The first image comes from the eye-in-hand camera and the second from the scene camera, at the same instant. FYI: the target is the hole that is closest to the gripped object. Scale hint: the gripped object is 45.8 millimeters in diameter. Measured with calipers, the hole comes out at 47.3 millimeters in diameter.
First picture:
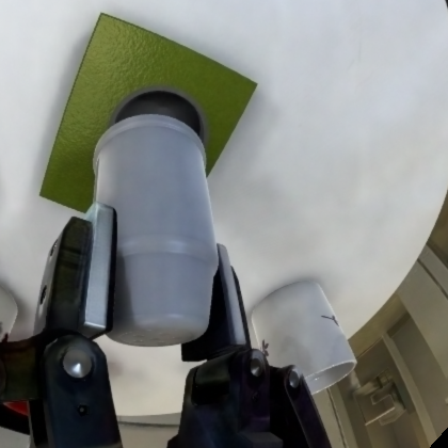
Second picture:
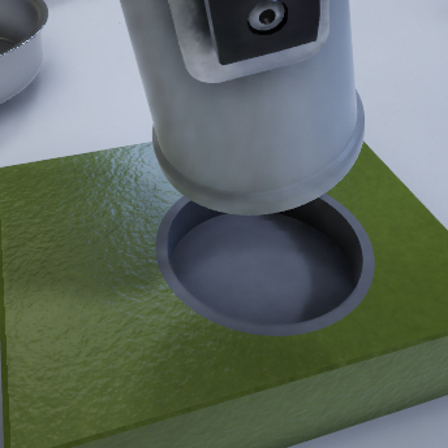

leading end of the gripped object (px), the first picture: [149, 160]
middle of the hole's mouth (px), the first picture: [158, 136]
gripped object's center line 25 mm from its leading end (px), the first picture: [151, 206]
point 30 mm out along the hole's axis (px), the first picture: [161, 160]
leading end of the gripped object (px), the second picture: [257, 131]
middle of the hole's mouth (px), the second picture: [263, 243]
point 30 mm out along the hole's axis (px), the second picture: [273, 143]
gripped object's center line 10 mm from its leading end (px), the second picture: [251, 99]
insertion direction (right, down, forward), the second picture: [-0.01, 0.84, 0.54]
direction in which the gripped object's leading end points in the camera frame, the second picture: [0.19, 0.70, 0.69]
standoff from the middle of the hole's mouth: 30.3 mm
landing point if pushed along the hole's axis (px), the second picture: [249, 231]
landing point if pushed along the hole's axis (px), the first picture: [148, 135]
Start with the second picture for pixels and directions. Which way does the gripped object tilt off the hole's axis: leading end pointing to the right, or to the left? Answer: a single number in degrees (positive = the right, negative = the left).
10
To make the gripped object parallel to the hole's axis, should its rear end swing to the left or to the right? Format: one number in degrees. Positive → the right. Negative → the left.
10
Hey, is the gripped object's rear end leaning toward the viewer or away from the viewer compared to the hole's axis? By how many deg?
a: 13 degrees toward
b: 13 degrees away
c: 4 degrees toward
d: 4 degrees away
a
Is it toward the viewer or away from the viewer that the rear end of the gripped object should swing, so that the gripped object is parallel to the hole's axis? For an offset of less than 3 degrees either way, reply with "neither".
away
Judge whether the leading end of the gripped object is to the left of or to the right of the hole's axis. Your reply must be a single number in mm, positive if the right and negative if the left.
-3.8
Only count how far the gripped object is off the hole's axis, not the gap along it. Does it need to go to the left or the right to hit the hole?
right
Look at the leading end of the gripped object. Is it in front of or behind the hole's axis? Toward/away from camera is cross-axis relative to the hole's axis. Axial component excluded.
behind
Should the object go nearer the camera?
Yes
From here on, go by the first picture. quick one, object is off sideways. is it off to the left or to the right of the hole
to the left
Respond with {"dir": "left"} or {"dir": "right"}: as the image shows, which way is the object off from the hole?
{"dir": "left"}
